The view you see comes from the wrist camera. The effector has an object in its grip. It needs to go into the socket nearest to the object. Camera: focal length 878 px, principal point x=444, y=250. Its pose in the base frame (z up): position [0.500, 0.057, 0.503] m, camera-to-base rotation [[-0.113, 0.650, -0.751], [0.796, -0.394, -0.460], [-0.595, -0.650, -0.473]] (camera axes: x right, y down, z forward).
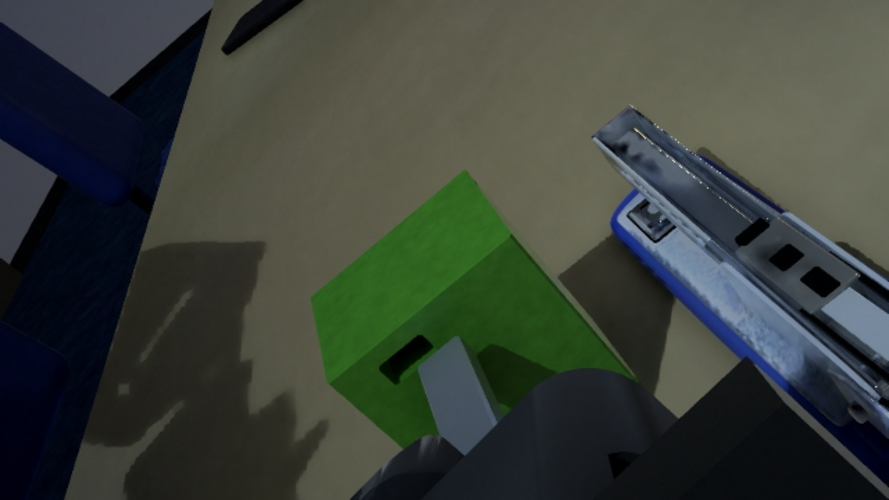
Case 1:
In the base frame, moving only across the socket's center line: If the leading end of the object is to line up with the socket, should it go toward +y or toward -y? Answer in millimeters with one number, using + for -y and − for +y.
6.2
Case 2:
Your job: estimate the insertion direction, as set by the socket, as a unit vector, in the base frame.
[-0.91, -0.42, 0.00]
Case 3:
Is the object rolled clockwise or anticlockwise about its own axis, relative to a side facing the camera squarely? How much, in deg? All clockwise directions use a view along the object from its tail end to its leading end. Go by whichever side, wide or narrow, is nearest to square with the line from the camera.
Anticlockwise, 21.0°
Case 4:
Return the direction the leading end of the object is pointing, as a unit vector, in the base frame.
[-0.92, -0.40, 0.00]
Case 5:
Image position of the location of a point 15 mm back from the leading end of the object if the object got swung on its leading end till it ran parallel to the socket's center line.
x=462, y=400
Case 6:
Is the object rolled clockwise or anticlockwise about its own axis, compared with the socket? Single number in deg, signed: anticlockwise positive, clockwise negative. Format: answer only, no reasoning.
1.2
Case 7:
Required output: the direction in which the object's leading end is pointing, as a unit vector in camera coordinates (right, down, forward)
[-0.22, -0.44, 0.87]
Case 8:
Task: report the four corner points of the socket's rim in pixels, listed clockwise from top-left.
x=376, y=368, x=420, y=332, x=439, y=351, x=396, y=386
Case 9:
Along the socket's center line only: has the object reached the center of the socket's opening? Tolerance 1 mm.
No
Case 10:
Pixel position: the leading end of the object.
x=445, y=359
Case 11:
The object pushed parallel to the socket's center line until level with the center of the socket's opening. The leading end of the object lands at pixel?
x=440, y=348
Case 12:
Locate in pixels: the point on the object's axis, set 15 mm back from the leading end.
x=461, y=400
